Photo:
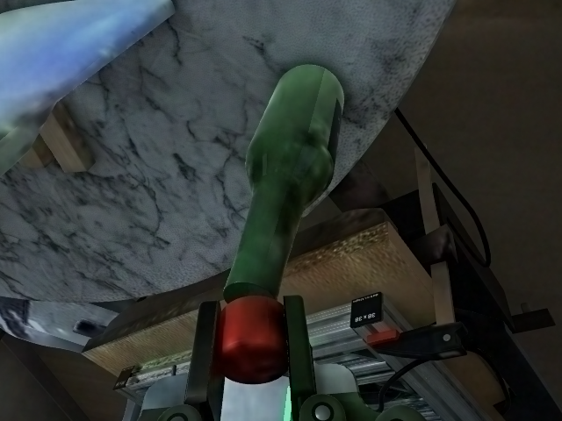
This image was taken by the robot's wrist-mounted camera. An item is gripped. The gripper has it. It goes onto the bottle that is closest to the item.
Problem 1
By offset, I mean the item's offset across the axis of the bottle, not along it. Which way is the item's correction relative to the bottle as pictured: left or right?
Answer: Left
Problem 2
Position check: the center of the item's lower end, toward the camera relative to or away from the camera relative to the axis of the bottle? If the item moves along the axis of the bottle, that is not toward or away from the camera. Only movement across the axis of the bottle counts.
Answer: Toward
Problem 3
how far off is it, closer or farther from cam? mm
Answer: closer, 6 mm
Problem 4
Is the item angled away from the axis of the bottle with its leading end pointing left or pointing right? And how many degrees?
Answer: 12° left
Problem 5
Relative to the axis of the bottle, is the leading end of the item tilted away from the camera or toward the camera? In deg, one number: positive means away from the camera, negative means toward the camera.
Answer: 7
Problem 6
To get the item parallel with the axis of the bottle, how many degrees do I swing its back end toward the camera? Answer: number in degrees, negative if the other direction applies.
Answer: -7
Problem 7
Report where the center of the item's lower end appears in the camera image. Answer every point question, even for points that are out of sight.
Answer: x=254, y=318
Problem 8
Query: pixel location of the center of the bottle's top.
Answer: x=249, y=299
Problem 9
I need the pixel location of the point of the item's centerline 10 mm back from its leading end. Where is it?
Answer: x=254, y=342
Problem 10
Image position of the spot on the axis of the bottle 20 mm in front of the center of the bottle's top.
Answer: x=235, y=346
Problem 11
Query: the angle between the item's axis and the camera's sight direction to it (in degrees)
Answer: 51
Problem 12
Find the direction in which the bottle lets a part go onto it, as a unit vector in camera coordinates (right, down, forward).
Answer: [0.18, -0.65, 0.74]
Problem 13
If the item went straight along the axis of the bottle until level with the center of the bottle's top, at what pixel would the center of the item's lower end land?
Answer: x=261, y=293
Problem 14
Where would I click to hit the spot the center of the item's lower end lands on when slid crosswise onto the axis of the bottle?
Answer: x=241, y=324
